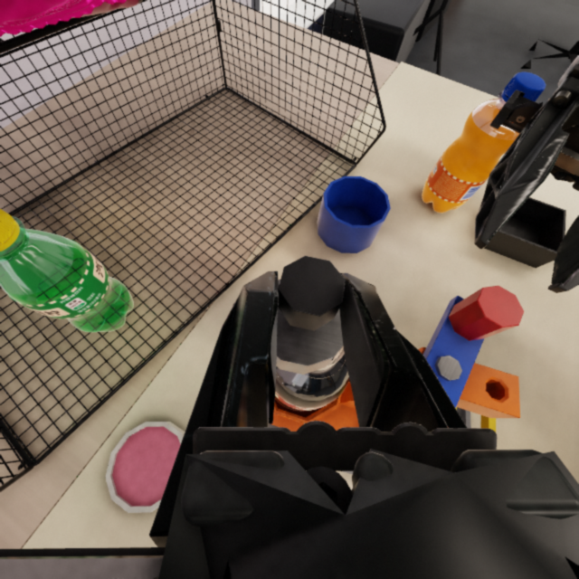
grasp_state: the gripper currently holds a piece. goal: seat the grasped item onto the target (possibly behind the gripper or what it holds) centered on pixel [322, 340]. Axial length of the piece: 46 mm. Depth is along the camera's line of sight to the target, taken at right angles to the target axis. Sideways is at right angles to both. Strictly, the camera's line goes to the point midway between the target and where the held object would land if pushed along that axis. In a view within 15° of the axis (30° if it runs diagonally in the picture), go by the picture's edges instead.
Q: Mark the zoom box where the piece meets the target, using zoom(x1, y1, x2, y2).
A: zoom(200, 230, 390, 420)
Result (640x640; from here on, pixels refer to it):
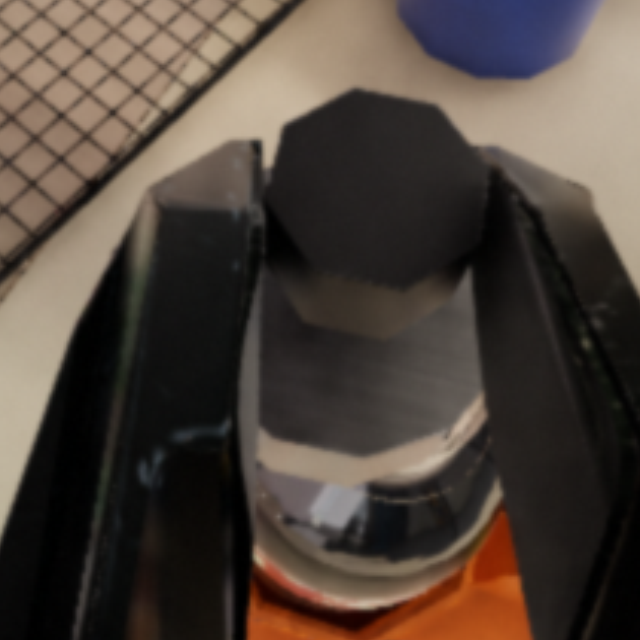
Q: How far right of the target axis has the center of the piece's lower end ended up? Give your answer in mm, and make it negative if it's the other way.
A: -11
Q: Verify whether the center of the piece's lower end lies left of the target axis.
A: Yes
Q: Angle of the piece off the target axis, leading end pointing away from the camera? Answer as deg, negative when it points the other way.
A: -1
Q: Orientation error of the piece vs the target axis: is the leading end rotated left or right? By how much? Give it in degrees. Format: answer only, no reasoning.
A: 1° right
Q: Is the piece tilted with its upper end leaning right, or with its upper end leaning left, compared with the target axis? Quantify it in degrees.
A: 1° left
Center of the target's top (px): [412, 371]
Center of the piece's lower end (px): [337, 339]
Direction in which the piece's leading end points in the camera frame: [-0.05, 0.44, 0.89]
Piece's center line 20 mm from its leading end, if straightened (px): [352, 290]
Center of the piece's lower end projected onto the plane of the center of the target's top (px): [330, 361]
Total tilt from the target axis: 2°
